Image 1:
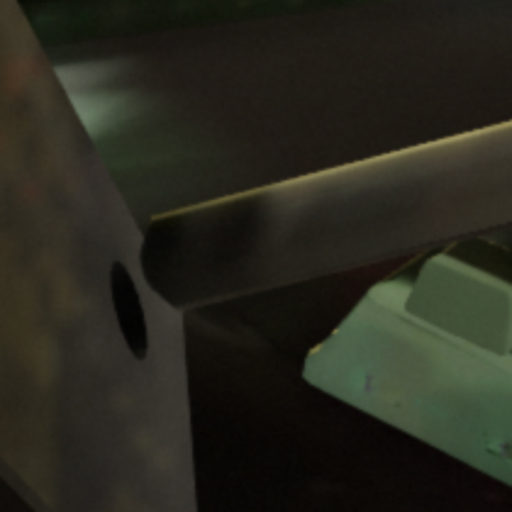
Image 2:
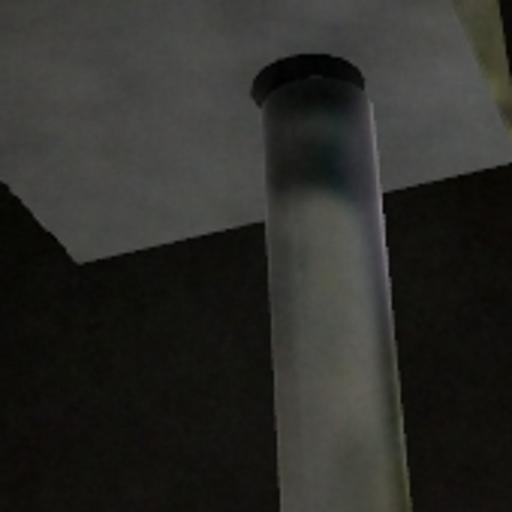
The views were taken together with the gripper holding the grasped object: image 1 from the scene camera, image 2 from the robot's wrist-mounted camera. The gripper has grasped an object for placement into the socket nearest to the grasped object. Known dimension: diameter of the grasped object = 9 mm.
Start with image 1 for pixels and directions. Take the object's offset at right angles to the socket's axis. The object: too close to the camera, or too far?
Too close
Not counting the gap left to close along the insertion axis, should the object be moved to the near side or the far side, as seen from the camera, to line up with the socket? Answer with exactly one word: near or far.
far
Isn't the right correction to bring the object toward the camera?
No
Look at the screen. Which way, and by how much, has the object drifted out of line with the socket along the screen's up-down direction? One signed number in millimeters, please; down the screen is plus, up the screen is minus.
-3.4 mm
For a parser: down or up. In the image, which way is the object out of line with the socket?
up
